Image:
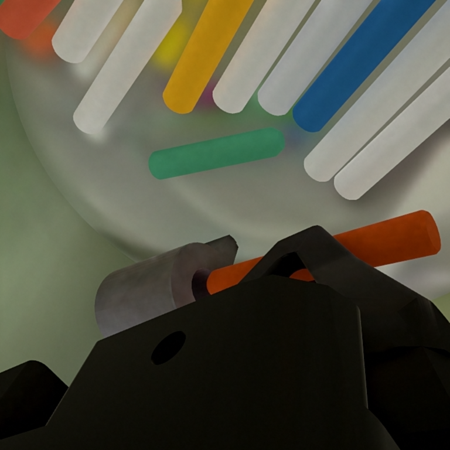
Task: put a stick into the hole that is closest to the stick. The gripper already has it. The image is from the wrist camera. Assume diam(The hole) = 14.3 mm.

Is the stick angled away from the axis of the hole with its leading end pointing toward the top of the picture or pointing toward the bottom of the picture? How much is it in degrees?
1 degree up
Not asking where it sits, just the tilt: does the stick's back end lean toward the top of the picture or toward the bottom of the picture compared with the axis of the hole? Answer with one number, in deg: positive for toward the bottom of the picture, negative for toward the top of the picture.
1
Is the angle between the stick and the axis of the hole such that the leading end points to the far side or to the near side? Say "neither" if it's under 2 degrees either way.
neither
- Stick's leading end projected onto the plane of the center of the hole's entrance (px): (210, 286)
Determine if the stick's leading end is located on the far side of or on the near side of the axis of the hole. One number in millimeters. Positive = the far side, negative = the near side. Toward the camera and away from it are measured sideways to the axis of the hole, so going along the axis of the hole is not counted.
2
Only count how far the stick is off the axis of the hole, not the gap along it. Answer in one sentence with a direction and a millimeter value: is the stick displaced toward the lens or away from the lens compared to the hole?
It is displaced 2 mm away from the lens.
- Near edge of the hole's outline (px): (192, 292)
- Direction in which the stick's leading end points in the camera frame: [-0.74, 0.27, 0.61]
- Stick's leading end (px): (213, 286)
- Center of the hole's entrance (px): (206, 288)
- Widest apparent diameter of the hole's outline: 43 px
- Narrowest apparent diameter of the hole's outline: 28 px
